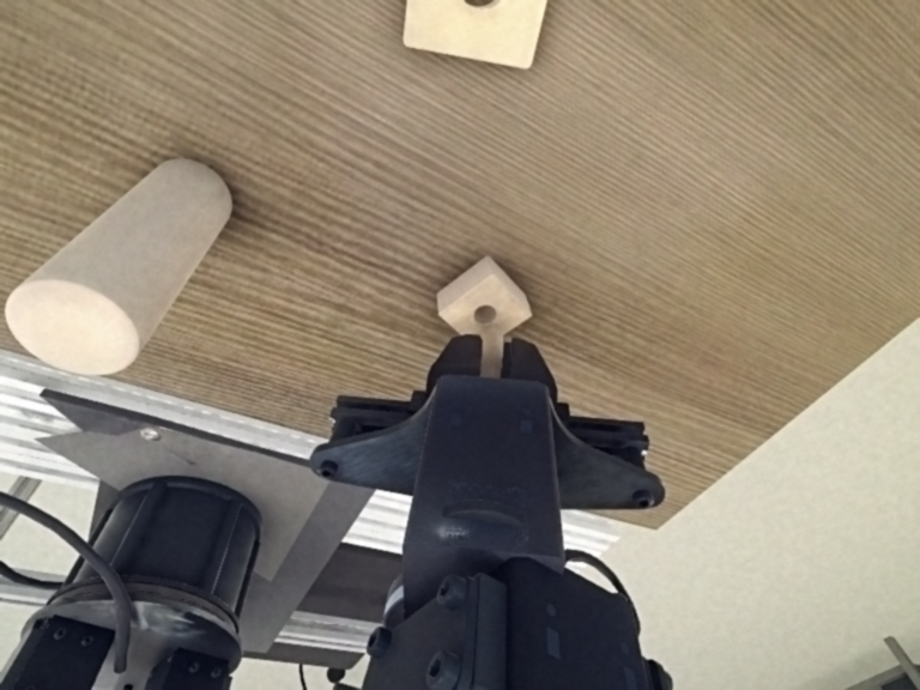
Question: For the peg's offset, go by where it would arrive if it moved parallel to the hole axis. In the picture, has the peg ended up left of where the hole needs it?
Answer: No

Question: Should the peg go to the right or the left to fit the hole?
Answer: It should go to the left.

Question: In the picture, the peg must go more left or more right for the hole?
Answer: More left

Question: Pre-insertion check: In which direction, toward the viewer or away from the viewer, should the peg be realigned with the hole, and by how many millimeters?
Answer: Toward the viewer, 8.3 mm

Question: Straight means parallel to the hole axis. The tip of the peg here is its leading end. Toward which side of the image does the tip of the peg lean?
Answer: Right

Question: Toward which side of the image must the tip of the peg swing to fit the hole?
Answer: Left

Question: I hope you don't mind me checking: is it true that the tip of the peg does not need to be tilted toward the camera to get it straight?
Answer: No

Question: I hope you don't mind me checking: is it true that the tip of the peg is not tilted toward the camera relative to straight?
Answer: Yes
